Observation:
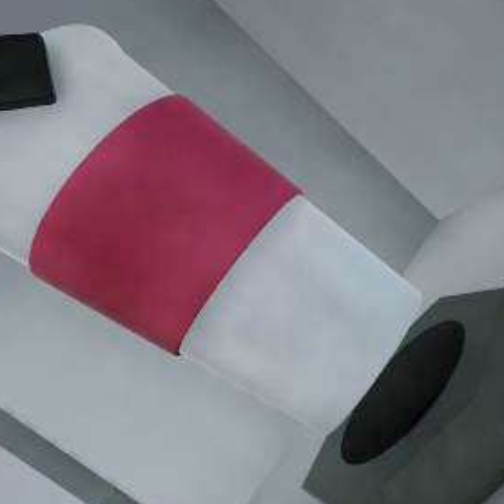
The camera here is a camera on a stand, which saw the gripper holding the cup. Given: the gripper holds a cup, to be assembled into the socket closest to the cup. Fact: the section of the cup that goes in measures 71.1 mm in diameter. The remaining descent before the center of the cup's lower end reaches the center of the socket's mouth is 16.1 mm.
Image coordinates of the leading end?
(374, 362)
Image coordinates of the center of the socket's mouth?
(401, 388)
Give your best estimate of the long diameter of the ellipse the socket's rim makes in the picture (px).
181
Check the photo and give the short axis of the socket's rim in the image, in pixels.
61
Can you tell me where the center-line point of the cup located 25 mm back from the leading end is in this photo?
(323, 327)
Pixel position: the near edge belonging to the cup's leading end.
(382, 371)
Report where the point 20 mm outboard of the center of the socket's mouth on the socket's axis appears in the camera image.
(366, 358)
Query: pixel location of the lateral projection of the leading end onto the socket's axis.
(373, 364)
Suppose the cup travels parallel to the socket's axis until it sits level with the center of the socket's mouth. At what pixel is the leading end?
(403, 386)
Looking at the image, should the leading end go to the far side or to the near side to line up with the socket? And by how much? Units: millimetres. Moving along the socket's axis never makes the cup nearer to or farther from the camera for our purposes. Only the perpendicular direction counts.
0.3 mm to the far side
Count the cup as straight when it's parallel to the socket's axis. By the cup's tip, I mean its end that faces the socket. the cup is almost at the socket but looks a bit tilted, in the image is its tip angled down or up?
its tip is angled up.
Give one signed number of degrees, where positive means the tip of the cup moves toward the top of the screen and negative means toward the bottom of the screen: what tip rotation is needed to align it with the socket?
-6
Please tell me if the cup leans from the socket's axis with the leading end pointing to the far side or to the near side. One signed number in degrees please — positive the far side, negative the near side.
-10
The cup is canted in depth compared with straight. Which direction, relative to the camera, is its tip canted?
Toward the camera
